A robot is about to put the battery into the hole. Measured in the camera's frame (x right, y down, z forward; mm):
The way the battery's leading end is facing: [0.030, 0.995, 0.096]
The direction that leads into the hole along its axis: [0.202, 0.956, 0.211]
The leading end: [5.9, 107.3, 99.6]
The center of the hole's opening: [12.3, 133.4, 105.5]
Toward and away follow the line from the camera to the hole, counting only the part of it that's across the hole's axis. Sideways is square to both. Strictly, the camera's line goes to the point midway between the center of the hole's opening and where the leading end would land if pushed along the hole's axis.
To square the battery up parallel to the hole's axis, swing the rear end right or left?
Left
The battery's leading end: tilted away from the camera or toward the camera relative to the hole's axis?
Toward
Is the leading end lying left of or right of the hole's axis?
Left
